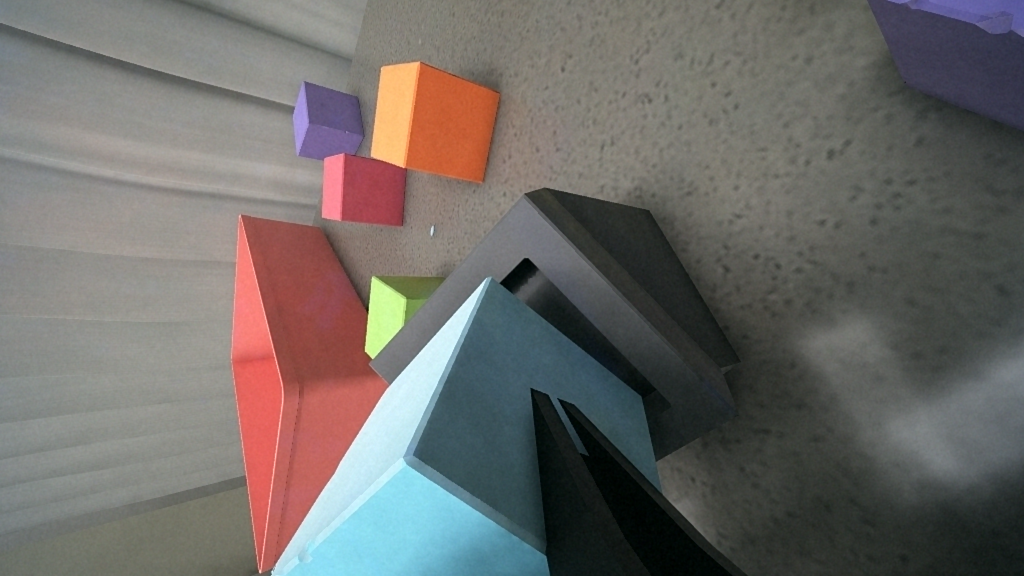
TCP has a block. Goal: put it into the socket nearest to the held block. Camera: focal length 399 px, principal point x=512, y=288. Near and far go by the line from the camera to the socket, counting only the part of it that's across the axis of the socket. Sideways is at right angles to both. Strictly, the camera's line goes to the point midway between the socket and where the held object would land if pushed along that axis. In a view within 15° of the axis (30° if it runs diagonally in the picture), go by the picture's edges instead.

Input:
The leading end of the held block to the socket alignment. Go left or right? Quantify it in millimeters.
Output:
right, 5.2 mm

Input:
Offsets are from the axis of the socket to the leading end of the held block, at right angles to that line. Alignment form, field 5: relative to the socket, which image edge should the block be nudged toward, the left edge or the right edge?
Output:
Right edge

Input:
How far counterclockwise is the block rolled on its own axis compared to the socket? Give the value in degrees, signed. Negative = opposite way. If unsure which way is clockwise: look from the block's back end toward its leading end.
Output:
2

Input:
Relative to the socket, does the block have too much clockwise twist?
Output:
No.

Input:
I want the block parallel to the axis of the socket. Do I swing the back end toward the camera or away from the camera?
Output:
toward

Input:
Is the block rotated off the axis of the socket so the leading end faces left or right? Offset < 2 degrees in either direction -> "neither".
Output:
left

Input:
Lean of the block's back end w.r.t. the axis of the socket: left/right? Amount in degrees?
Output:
right, 11 degrees

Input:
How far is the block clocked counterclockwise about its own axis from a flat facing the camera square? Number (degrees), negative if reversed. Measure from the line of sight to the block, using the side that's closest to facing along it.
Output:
-29

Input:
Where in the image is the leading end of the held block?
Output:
x=507, y=393

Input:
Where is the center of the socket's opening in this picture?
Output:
x=530, y=386

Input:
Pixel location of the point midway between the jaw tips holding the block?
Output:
x=476, y=438

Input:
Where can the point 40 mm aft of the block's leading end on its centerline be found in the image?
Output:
x=478, y=521

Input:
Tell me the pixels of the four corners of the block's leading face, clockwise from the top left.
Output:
x=489, y=273, x=643, y=396, x=520, y=483, x=385, y=390

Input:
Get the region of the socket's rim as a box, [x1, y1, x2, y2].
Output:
[411, 255, 673, 493]

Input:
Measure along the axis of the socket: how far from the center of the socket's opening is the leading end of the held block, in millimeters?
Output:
8.3 mm

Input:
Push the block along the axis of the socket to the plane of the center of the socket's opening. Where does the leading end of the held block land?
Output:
x=515, y=379
